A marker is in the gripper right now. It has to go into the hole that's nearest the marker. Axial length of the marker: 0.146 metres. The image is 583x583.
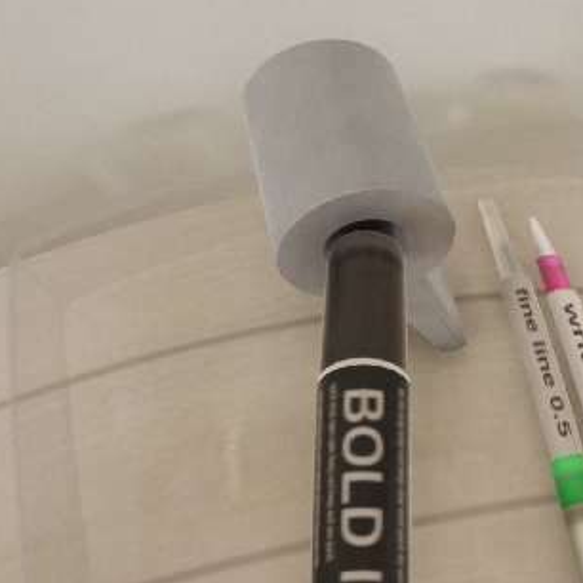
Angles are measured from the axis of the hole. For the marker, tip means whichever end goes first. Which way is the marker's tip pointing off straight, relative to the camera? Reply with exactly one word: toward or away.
away
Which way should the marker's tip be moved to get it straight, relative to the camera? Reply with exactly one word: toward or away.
toward
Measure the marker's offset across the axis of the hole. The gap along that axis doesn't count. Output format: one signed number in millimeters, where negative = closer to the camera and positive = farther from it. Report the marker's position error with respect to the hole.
-5.7
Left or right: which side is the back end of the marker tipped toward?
Left
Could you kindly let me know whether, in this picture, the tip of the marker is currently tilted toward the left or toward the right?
The tip is tilted toward the right.
